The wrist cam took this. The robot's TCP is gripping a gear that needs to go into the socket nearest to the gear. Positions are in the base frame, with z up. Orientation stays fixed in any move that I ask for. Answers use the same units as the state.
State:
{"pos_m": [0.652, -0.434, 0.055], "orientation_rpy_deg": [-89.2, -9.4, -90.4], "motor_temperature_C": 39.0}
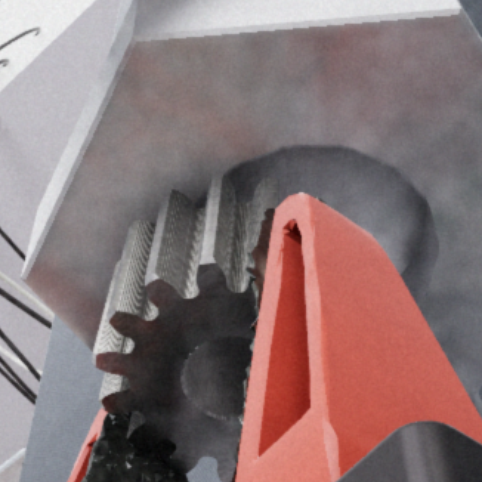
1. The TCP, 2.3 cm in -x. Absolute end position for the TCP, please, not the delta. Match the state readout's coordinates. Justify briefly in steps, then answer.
Now at [0.652, -0.434, 0.055]
Move by [-0.023, 0.000, 0.000]
x: 0.652 - 0.023 = 0.629
y: -0.434 + 0.000 = -0.434
z: 0.055 + 0.000 = 0.055
Answer: [0.629, -0.434, 0.055]
